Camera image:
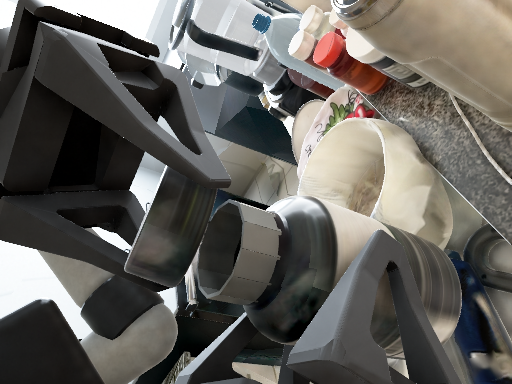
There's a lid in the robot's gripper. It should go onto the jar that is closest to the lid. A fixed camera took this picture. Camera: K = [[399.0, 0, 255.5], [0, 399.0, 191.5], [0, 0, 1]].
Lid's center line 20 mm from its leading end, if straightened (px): (146, 219)
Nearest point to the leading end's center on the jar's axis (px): (194, 241)
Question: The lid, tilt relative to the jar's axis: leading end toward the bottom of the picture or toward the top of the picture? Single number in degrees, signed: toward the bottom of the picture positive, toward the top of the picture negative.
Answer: 6
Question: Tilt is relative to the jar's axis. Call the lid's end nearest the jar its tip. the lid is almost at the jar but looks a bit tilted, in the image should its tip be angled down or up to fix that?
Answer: its tip should be angled up.
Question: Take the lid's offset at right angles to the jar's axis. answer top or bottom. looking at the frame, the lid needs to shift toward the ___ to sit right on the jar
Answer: bottom
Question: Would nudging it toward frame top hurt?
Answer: Yes
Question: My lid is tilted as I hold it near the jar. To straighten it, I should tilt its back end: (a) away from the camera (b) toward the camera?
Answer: b
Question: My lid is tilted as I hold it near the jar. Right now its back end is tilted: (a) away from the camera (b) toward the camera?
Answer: a
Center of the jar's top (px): (217, 247)
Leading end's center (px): (195, 232)
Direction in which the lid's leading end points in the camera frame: [0.89, 0.38, 0.24]
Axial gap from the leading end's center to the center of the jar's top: 10.6 mm
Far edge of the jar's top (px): (200, 242)
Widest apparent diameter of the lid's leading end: 118 px
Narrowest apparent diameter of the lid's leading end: 17 px
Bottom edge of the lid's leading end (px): (173, 288)
